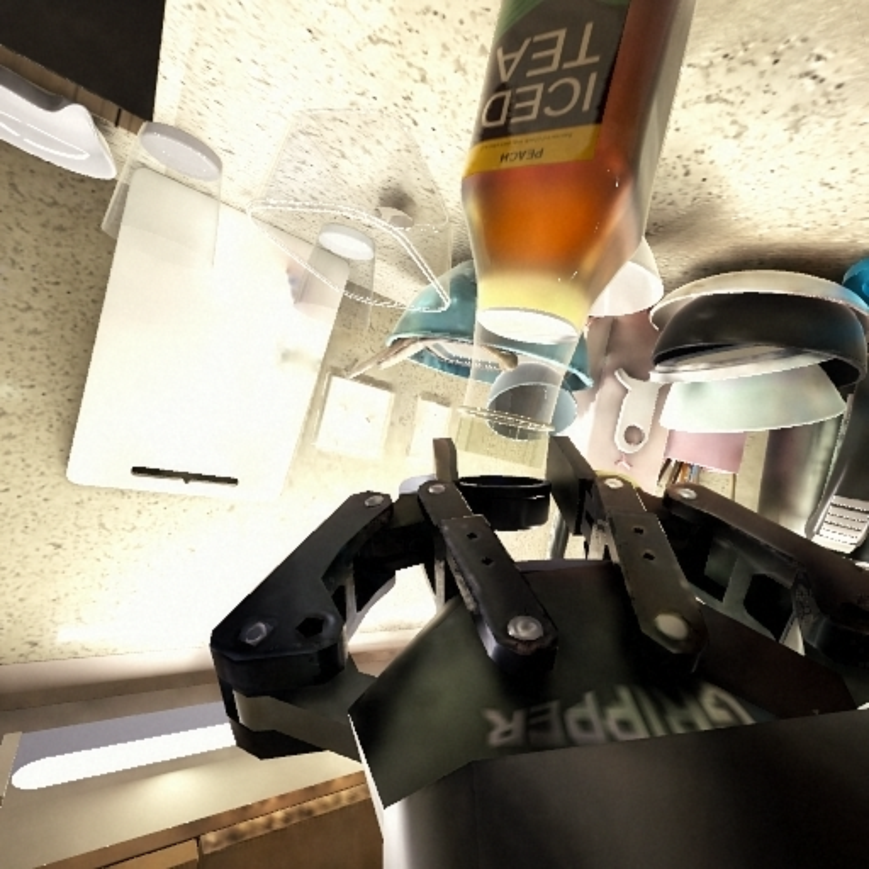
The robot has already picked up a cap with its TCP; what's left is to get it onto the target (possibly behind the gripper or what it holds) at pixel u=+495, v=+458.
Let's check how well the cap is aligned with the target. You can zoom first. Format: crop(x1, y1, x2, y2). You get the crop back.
crop(420, 360, 620, 560)
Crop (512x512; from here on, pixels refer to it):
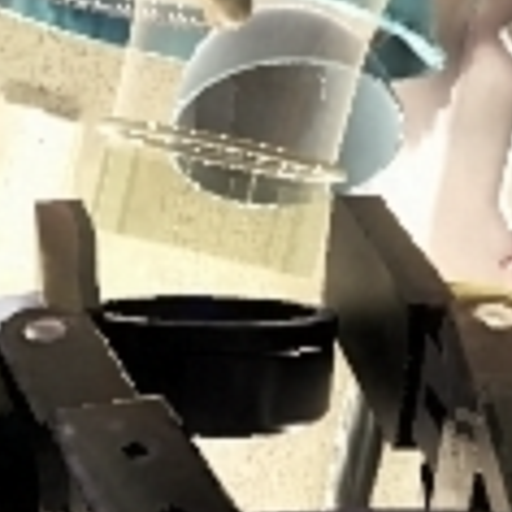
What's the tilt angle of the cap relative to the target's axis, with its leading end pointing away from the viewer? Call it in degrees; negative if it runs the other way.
-3
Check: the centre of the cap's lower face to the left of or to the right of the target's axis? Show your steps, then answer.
Leading end at [204, 308], target at [194, 251]
Gap along the axis ≈ 8.1 mm
Pushed straight on, it lands at [216, 256]
Its miss has a component of 22.4 px to the right
Scale that way ≈ 6.66 px/mm
Offset = 22.4 / 6.66 = 3.4 mm
Answer: Right
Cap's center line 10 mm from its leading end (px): [204, 373]
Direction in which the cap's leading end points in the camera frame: [0.01, -1.00, -0.01]
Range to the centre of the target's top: 16.9 cm
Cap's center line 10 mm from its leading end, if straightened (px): [190, 372]
